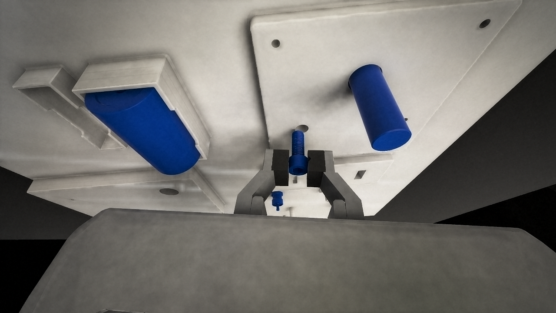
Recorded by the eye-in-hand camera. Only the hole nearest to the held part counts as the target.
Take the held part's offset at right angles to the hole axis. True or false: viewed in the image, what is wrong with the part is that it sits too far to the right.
False
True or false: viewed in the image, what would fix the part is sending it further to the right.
True
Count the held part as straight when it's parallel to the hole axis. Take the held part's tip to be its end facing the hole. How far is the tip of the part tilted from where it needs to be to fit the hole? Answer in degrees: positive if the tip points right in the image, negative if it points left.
+6°
